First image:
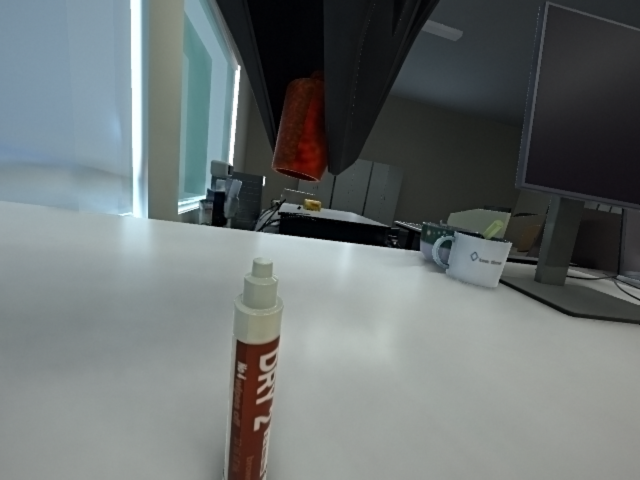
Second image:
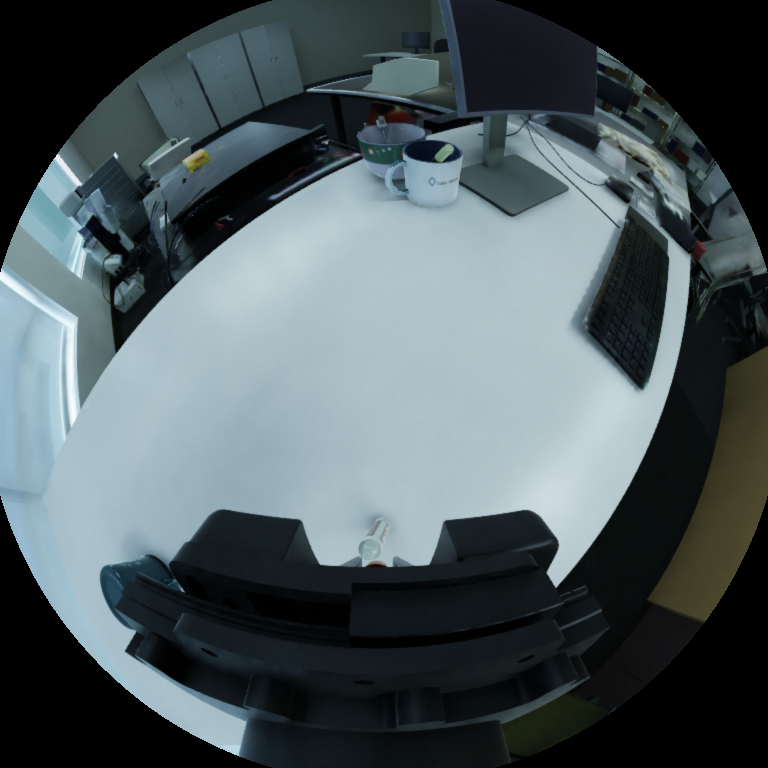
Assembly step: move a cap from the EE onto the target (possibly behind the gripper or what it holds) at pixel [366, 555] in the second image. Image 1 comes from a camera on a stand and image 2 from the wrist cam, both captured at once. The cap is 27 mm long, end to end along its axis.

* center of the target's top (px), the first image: (263, 260)
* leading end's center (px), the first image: (296, 175)
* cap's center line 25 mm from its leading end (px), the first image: (317, 86)
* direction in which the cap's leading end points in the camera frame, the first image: [-0.25, 0.96, 0.11]
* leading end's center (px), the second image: (377, 571)
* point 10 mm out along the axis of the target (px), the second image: (364, 560)
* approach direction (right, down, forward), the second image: [0.06, 0.30, 0.95]
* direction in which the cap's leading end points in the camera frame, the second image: [0.04, 0.43, 0.90]
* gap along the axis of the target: 0.0292 m
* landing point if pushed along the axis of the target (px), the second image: (381, 557)
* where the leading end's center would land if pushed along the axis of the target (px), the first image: (283, 270)
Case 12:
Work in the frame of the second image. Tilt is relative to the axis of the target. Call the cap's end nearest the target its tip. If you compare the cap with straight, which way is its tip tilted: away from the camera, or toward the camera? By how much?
Away from the camera, 8 degrees
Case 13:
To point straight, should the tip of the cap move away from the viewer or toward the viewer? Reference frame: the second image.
toward
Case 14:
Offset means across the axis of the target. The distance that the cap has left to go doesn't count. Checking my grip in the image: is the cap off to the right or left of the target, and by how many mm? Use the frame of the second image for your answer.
Right, 9.8 mm
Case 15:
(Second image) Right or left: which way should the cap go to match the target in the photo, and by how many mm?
Left, 9.8 mm
